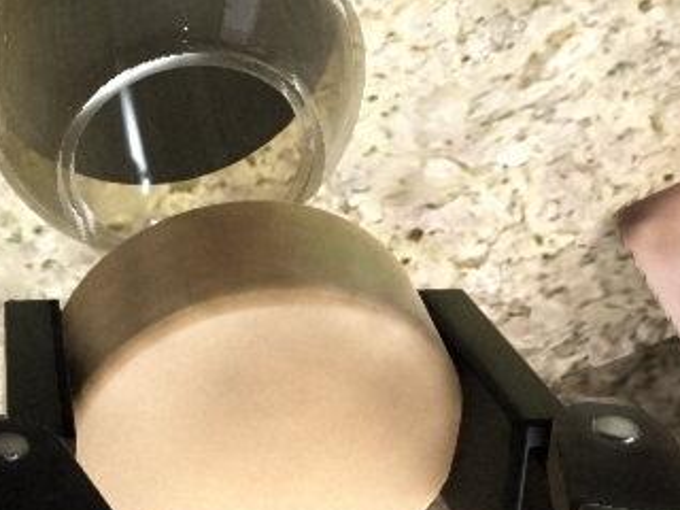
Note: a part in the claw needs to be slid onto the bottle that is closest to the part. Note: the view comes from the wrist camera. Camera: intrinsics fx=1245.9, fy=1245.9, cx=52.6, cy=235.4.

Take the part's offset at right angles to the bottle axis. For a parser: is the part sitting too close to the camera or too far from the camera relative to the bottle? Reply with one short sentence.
It is too far from the camera.
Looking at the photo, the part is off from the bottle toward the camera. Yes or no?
No
